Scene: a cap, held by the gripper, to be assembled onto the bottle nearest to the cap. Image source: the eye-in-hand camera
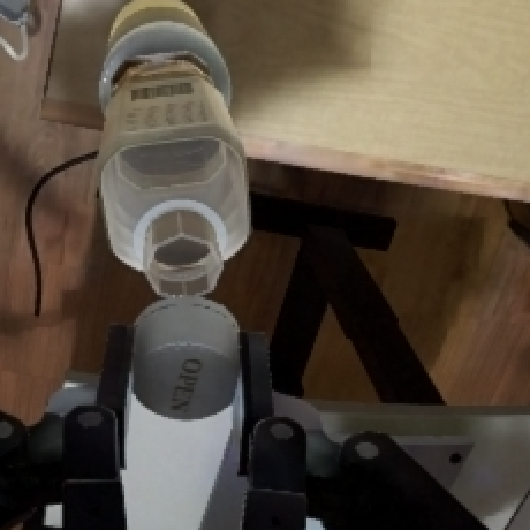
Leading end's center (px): (186, 337)
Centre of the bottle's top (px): (183, 268)
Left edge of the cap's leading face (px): (132, 339)
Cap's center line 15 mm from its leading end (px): (185, 371)
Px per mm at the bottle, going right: 3.1
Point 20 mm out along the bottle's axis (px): (187, 301)
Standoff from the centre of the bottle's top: 29.7 mm
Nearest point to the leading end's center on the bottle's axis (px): (189, 318)
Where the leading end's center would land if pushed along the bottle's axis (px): (180, 286)

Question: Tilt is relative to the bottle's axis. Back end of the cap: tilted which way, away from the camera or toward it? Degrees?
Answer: Away from the camera, 4°

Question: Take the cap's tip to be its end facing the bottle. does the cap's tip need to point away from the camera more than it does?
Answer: yes

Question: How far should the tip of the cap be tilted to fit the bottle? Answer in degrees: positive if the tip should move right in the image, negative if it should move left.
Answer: -5°

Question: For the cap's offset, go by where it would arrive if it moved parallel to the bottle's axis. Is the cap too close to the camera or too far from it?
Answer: Too far
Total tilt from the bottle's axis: 6°
